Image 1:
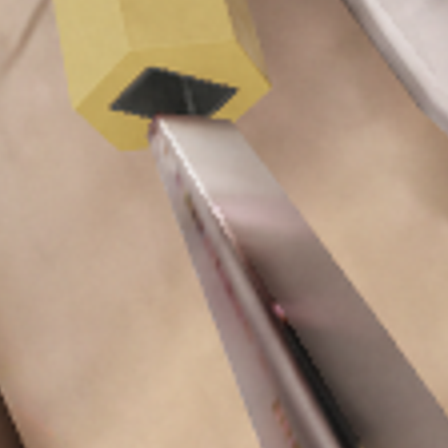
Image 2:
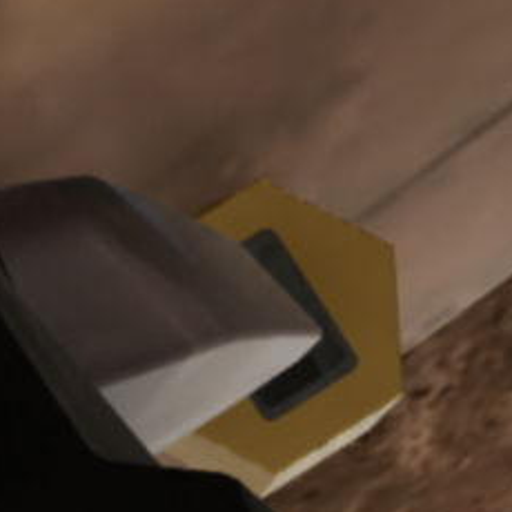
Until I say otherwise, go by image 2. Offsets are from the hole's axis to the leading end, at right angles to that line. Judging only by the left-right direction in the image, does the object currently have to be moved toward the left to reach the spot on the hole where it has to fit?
No

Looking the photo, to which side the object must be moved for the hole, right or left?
Right

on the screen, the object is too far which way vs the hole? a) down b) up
b

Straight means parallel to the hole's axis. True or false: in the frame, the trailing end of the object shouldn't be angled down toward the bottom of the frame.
True

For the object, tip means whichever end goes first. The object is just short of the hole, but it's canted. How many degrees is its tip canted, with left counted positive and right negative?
-13°

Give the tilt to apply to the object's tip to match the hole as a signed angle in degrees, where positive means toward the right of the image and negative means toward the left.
-13°

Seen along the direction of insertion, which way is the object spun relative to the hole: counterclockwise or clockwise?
It's spun counterclockwise.
